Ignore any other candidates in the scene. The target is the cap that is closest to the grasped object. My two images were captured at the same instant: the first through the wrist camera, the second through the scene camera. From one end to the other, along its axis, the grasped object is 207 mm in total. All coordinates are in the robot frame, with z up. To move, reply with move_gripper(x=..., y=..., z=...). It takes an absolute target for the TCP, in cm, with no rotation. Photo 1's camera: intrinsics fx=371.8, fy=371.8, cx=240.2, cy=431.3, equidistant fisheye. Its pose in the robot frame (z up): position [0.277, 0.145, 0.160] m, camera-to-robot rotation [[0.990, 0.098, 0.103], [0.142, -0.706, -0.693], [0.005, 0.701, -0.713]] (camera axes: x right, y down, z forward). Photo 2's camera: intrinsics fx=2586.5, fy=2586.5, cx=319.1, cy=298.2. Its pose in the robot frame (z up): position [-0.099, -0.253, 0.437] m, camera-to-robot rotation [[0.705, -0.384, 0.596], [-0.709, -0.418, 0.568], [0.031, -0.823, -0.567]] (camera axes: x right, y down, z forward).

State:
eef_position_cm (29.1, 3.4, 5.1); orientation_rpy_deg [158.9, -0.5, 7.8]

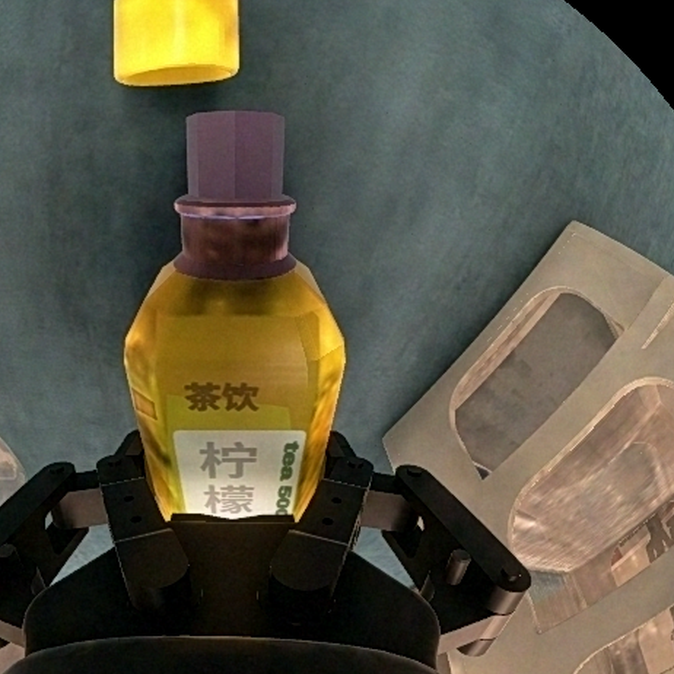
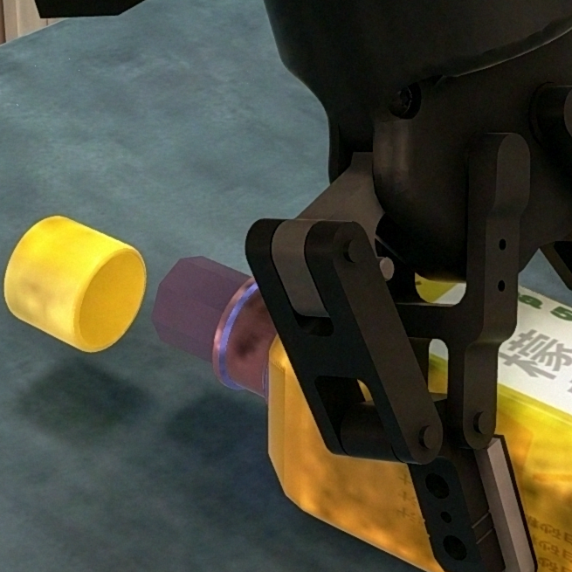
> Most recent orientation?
[158.9, -0.5, 7.8]
